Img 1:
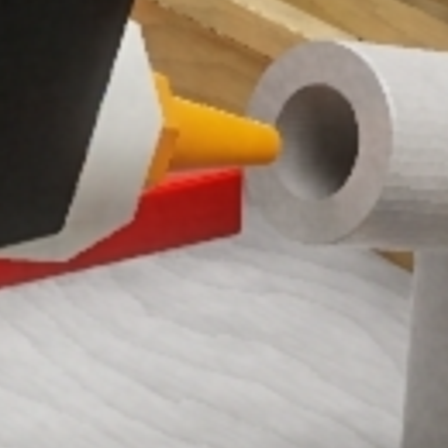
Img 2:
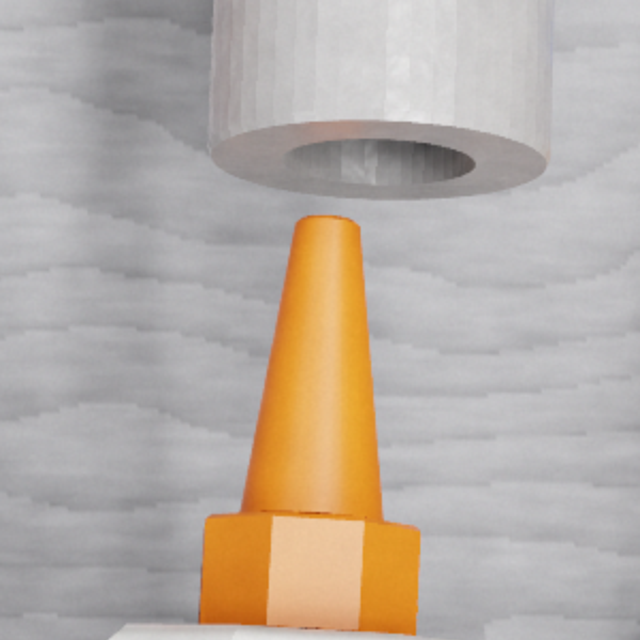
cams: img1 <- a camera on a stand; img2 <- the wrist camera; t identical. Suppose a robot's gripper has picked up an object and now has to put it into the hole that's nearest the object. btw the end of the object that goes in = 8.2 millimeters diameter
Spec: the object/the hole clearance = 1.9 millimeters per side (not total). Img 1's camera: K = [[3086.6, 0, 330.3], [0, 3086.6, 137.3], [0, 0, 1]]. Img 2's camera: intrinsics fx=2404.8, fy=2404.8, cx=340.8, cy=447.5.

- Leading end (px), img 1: x=267, y=146
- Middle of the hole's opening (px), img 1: x=315, y=142
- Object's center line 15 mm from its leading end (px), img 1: x=161, y=135
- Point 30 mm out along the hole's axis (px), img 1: x=101, y=124
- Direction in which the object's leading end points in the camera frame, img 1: [0.68, 0.07, 0.73]
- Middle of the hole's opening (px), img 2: x=378, y=162
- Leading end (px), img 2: x=327, y=221
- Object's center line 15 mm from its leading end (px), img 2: x=314, y=459
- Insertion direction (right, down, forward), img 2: [0.03, -0.99, 0.12]
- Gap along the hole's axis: 3.4 mm
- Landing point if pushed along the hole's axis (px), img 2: x=329, y=166
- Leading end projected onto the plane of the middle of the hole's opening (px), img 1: x=290, y=147

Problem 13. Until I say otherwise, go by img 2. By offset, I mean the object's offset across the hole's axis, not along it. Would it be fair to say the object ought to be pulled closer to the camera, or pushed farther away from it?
pulled

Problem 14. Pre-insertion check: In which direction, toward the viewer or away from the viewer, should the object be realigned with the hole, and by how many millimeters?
Toward the viewer, 1.5 mm

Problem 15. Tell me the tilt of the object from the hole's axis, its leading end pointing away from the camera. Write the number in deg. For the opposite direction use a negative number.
1

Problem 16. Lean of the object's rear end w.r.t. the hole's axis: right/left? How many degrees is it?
1° left

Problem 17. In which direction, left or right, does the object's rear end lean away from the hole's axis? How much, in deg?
1° left

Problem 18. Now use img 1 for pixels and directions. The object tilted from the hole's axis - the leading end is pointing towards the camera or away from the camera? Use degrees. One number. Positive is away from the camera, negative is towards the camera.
-1
